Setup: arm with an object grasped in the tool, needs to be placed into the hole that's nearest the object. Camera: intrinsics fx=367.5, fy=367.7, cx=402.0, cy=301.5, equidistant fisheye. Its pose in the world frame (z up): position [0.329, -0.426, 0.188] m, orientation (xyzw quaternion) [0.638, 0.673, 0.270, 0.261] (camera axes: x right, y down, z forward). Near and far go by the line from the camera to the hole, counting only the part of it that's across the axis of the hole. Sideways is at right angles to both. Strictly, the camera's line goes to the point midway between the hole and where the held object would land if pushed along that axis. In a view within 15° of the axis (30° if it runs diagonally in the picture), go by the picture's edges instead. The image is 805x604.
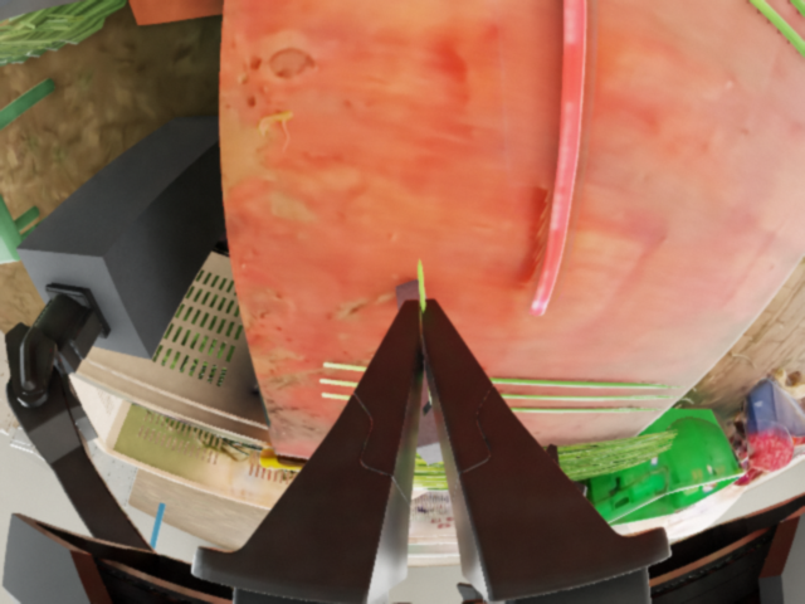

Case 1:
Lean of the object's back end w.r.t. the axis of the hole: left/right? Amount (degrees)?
7° right

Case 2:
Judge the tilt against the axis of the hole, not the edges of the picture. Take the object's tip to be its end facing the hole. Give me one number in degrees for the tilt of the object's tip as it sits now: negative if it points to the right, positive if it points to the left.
+7°

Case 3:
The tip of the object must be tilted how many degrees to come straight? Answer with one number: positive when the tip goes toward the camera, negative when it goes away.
+20°

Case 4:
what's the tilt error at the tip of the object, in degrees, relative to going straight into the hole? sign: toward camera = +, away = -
-20°

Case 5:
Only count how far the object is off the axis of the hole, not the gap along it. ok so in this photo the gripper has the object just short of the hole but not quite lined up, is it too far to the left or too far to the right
too far to the right

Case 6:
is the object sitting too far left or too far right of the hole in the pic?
too far right

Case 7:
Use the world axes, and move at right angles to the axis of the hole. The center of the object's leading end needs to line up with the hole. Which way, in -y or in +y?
-y

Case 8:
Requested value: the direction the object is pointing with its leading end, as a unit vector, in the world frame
[0.96, 0.14, -0.26]

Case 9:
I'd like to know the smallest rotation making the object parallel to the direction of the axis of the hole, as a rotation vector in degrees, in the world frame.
[6, -14, 15]

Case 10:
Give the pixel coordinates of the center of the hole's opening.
[427, 407]

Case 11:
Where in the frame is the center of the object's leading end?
[431, 403]

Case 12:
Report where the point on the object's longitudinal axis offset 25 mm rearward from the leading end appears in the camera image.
[429, 388]

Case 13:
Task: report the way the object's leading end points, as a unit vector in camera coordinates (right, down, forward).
[0.09, 0.51, 0.85]

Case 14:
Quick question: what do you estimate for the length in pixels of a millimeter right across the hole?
2.0

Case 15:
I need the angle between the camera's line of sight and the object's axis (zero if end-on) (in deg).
15

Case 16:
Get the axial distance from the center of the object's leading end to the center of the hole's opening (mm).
2.7

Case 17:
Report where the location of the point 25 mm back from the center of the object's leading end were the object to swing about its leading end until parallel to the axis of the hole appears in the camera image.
[414, 376]

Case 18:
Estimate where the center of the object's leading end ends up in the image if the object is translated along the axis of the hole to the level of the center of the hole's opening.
[432, 405]
